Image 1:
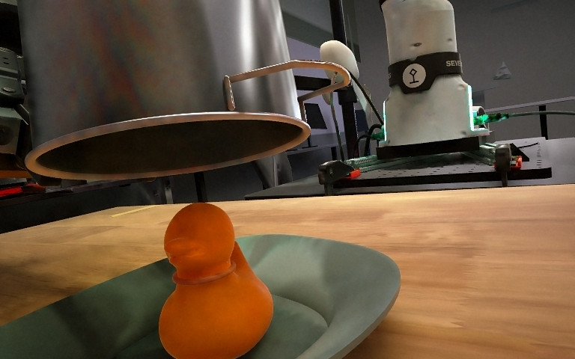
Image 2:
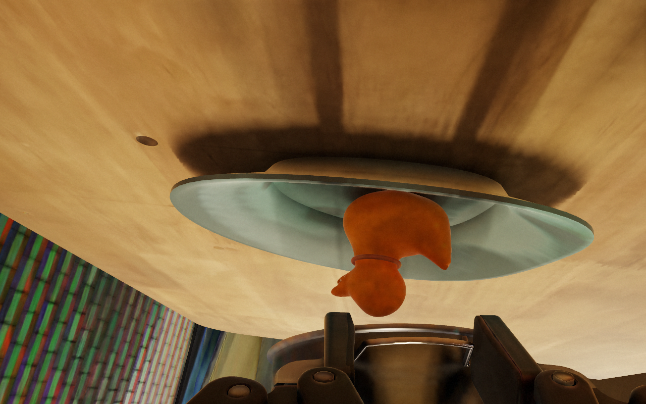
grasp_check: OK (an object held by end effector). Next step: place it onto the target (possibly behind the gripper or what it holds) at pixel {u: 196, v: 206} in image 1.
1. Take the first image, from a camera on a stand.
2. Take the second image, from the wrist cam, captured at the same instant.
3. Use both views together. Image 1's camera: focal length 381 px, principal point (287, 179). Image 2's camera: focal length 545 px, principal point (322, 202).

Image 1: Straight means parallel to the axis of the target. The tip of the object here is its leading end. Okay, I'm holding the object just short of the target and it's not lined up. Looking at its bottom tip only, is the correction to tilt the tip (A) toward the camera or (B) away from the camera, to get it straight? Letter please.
B
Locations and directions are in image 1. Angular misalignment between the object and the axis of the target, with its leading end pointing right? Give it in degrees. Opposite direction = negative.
-1
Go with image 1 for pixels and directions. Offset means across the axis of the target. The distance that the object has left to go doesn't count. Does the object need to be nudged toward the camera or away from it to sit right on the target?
Toward it
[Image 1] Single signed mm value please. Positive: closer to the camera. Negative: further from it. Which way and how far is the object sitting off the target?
-12
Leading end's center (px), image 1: (182, 156)
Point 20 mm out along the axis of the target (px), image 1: (187, 148)
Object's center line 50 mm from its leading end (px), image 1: (163, 28)
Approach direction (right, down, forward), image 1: [0.13, 0.99, 0.09]
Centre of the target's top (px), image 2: (376, 313)
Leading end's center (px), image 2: (389, 356)
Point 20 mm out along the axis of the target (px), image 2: (371, 362)
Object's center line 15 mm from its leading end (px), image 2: (391, 396)
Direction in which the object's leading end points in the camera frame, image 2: [0.01, -0.88, 0.47]
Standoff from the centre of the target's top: 18 mm
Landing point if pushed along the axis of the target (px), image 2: (393, 311)
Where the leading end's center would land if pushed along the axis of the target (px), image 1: (189, 203)
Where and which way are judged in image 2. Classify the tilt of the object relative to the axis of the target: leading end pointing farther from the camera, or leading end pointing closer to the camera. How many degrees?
Farther, 7°
